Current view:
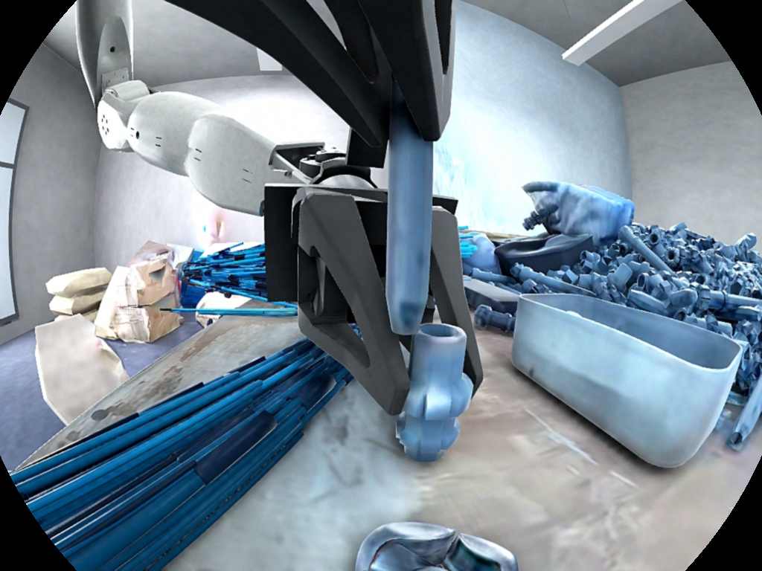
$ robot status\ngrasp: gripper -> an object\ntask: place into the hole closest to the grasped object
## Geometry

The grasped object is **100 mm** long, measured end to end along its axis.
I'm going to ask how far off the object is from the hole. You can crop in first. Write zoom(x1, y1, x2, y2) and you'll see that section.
zoom(300, 210, 490, 400)
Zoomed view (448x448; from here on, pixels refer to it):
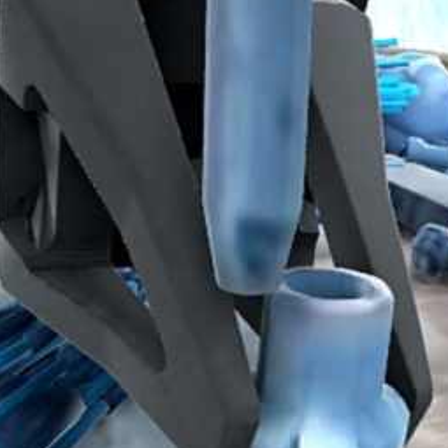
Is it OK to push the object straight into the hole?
No. Shift the object 9 mm right and 6 mm away from the camera. Then guide it straight in.
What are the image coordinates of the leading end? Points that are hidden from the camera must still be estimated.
(248, 284)
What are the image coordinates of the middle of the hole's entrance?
(329, 285)
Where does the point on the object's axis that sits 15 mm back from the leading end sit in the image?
(254, 145)
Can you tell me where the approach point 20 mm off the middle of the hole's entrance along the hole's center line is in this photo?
(341, 111)
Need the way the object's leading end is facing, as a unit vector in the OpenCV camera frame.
[-0.03, 0.98, 0.18]
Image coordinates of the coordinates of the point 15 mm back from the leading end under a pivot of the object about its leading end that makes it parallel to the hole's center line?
(255, 145)
